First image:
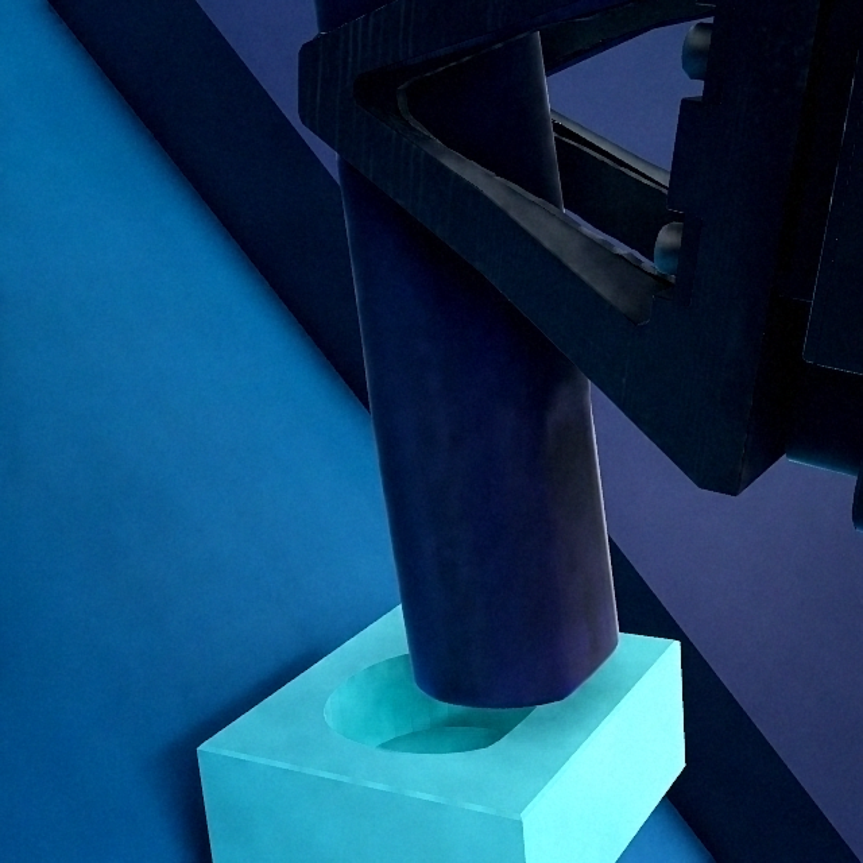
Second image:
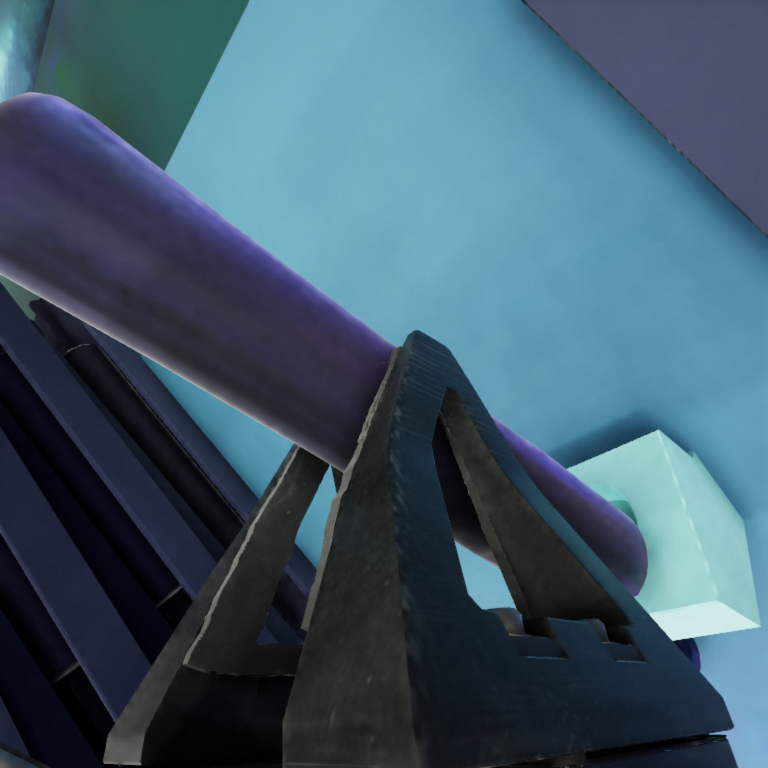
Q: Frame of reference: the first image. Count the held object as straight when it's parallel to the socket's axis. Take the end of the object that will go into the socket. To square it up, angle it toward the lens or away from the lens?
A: Away from the lens
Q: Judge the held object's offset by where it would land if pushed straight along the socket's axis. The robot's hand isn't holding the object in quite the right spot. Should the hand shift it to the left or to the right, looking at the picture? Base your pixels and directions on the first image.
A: It should shift it to the left.
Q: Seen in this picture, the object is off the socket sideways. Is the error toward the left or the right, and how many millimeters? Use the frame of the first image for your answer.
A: Toward the right, 12.7 mm
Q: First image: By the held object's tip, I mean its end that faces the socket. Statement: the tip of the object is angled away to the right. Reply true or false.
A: true
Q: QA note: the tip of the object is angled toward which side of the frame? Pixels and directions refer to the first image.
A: Right
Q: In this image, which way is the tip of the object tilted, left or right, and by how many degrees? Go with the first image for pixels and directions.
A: Right, 3.4 degrees
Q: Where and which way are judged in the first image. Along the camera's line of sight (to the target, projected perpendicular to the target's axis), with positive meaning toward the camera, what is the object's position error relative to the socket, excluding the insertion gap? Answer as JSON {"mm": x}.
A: {"mm": 1.1}
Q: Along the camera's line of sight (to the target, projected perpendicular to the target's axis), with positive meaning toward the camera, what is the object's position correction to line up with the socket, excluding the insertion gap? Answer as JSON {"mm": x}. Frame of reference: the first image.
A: {"mm": -1.1}
